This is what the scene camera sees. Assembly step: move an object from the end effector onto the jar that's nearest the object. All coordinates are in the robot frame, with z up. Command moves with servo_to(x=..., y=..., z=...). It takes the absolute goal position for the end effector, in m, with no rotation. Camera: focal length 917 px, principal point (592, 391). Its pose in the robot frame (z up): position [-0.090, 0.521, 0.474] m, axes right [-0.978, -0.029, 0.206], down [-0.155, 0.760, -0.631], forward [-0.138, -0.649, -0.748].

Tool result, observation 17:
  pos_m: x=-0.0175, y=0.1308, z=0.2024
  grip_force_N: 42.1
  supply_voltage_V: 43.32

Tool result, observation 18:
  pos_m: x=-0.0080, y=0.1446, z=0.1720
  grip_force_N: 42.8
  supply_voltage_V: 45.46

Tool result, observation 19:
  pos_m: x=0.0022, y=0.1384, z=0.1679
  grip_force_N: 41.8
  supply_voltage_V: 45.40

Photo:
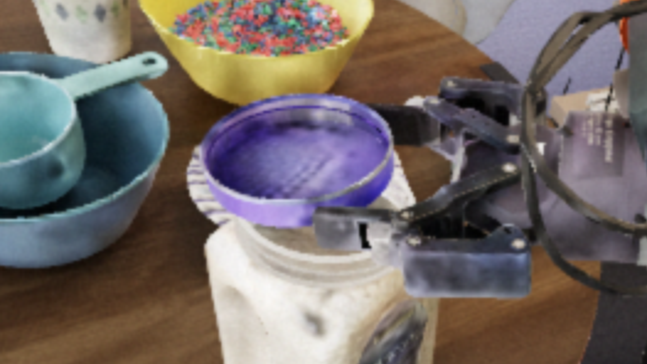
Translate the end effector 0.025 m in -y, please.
servo_to(x=0.0022, y=0.1134, z=0.1679)
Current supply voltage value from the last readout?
45.40 V
